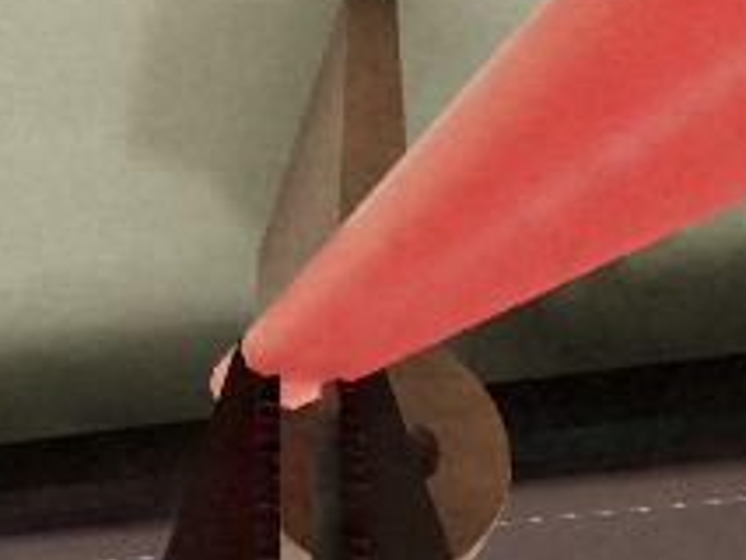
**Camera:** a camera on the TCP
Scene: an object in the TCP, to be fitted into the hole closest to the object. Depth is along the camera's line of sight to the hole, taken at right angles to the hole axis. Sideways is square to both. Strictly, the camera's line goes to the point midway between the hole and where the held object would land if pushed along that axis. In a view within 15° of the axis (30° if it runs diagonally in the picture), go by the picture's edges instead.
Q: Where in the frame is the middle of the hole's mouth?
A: (378, 449)

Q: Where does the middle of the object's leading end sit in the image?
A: (261, 385)

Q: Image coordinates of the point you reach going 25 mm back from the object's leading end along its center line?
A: (296, 360)

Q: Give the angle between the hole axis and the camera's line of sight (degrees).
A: 25

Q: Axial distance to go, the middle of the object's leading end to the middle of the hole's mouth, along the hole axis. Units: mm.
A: 2 mm

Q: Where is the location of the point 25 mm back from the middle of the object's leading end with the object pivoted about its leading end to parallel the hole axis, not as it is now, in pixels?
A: (331, 197)

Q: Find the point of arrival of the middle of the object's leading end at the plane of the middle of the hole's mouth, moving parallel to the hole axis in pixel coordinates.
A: (257, 394)

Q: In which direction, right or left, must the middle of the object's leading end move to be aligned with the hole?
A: right

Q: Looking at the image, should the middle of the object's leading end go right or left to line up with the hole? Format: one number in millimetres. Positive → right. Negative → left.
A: 8

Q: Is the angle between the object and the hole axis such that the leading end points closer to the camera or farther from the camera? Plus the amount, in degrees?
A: 21 deg farther

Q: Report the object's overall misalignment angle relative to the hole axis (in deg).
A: 21
